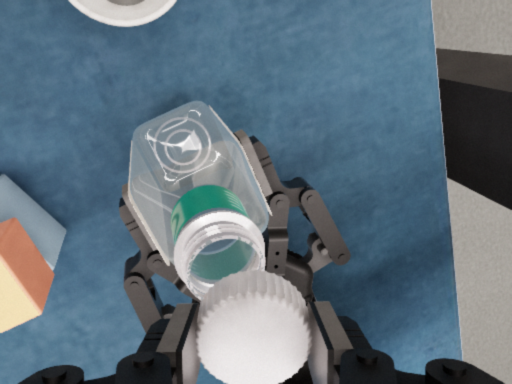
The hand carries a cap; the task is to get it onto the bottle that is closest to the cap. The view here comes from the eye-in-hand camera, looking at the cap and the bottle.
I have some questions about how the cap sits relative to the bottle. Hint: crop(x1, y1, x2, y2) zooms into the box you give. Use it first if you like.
crop(150, 204, 330, 384)
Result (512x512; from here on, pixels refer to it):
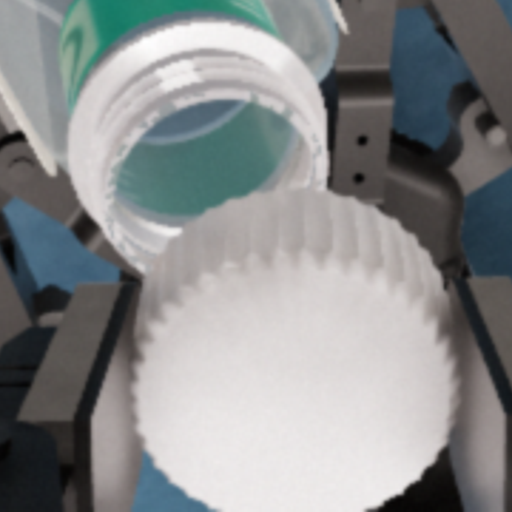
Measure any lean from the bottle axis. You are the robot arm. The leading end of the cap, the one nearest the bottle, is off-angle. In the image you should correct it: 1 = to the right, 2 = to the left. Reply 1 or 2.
2
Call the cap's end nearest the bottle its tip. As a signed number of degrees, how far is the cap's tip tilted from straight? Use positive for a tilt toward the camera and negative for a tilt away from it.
-4°
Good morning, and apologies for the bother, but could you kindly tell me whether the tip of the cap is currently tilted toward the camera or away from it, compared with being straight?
Away
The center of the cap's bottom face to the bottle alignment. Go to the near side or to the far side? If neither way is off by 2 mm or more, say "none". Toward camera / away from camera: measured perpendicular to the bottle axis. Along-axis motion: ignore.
Near side
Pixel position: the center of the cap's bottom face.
(293, 322)
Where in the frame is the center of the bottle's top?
(217, 192)
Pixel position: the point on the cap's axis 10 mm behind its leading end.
(293, 377)
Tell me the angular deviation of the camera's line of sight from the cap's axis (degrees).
36°
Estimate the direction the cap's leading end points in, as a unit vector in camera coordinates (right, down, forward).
[-0.01, -0.35, 0.94]
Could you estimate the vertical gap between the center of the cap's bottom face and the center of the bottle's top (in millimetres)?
25.5 mm
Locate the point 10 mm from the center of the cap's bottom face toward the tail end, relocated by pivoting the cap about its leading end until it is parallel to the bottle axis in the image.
(314, 376)
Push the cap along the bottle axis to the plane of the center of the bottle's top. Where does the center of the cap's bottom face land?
(249, 211)
